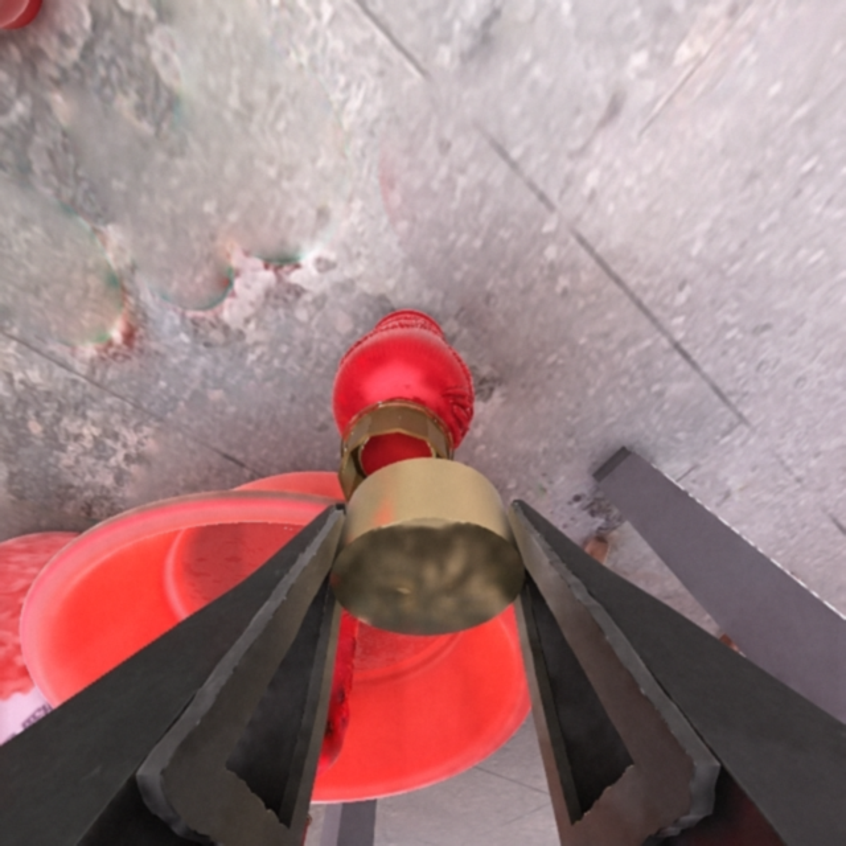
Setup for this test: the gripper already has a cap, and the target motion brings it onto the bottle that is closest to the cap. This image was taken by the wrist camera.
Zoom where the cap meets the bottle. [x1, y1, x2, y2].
[250, 360, 550, 660]
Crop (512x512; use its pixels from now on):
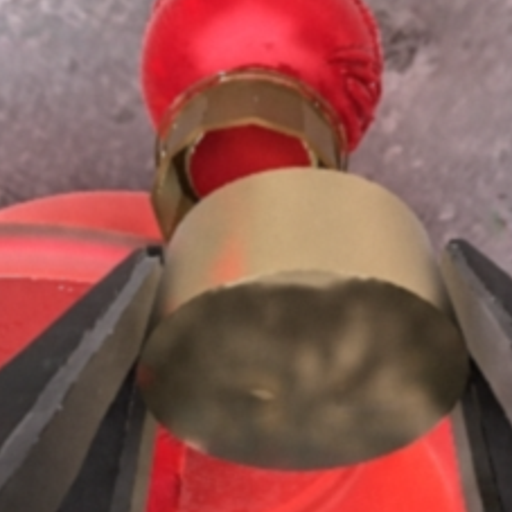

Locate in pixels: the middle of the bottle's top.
[248, 204]

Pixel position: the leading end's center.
[299, 271]

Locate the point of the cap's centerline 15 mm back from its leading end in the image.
[302, 344]

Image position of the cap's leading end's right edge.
[430, 273]

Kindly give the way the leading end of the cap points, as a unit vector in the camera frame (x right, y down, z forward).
[-0.02, -0.51, 0.86]

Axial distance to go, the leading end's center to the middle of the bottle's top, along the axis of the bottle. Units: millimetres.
22.0 mm

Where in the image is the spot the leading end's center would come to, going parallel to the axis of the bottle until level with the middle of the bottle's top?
[297, 202]

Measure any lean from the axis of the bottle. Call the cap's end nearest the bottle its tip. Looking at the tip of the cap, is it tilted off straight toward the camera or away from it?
Toward

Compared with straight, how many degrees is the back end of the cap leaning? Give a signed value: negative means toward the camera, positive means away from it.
+6°

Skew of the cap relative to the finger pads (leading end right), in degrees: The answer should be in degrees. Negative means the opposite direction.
-1

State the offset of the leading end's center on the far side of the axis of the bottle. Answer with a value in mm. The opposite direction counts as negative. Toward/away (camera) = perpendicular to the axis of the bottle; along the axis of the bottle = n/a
-1.0

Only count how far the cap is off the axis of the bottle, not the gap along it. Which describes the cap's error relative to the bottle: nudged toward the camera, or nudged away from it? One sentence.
It's nudged toward the camera.

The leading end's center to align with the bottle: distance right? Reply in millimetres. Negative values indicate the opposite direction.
-10.6

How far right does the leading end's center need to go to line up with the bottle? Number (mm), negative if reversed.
-10.6

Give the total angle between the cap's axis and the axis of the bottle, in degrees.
7
